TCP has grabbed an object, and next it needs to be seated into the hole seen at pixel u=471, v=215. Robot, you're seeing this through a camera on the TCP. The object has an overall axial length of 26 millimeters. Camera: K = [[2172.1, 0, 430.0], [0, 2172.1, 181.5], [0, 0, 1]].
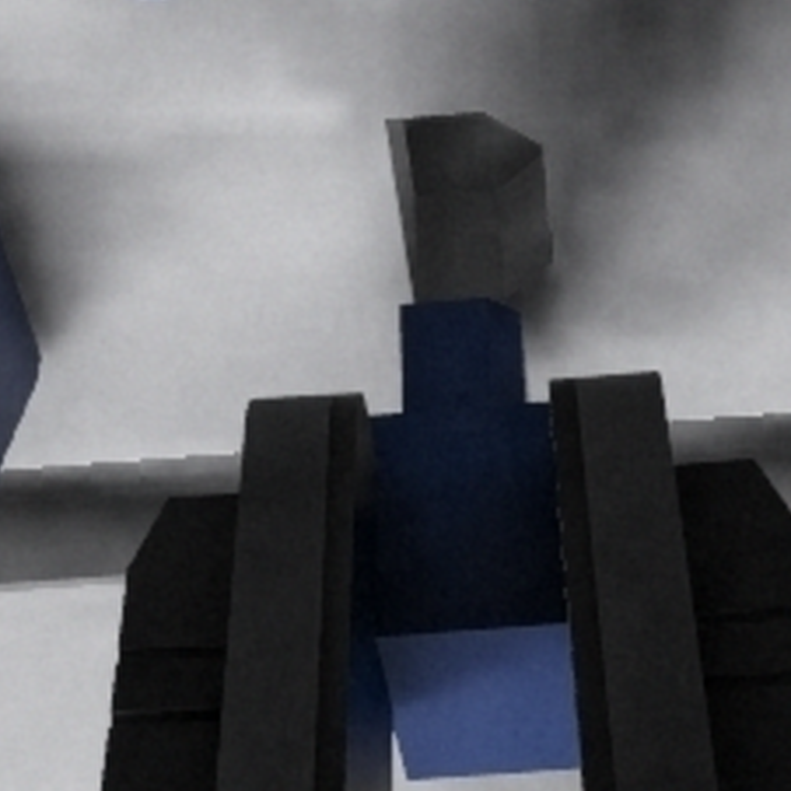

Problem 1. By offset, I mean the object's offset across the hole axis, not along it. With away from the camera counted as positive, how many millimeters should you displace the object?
-10.4 mm
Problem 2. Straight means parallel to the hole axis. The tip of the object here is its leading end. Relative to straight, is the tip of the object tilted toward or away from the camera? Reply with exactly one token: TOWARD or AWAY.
TOWARD
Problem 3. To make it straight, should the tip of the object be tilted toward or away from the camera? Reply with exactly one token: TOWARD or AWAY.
AWAY
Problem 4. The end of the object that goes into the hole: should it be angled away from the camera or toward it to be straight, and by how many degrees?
Away from the camera, 6°
